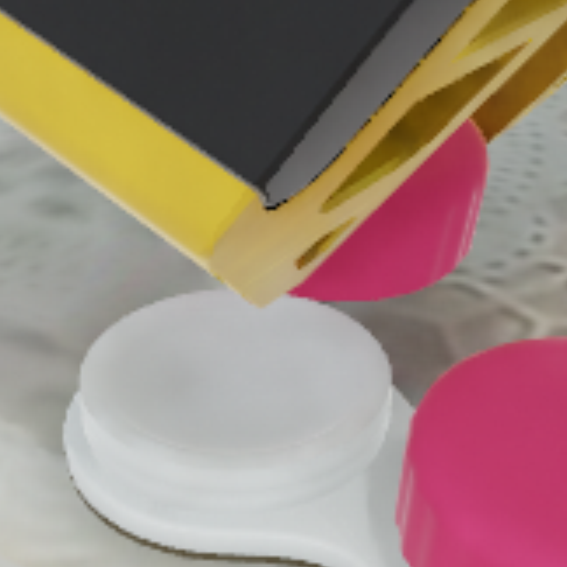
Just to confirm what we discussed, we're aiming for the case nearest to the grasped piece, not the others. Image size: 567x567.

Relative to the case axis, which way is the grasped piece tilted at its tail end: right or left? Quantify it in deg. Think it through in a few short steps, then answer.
Lower end at (315, 207)
10 mm back along its center line: (331, 100)
If it were straight, that would be at (319, 95)
The difference has a component of 11.4 px right
At about 12.11 px/mm, that's 11.4 / 12.11 = 0.9 mm
Its tail end leans asin(0.9 / 10) = 5° that way, so its lower end points left
Final answer: right, 5°
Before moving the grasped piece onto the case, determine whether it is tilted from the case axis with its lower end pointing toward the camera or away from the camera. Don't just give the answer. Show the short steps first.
Lower end at (315, 207)
10 mm back along its center line: (331, 100)
If it were straight, that would be at (319, 95)
The difference has a component of 3.8 px toward the camera
At about 4.4 px/mm, that's 3.8 / 4.4 = 0.9 mm
Its tail end leans asin(0.9 / 10) = 5° that way, so its lower end points away from the camera
Final answer: away
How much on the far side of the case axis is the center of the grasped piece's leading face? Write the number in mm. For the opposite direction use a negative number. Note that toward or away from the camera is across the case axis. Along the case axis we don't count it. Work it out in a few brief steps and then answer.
Lower end at (315, 207), case at (236, 365)
Gap along the axis ≈ 8.6 mm
Pushed straight on, it lands at (313, 291)
Its miss has a component of 74.8 px away from the camera
Scale that way ≈ 6.05 px/mm
Offset = 74.8 / 6.05 = 12.4 mm
Final answer: 12.4
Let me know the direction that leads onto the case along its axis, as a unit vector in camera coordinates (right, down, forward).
[-0.04, 0.77, 0.63]
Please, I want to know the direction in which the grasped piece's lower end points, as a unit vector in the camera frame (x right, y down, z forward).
[-0.14, 0.71, 0.69]
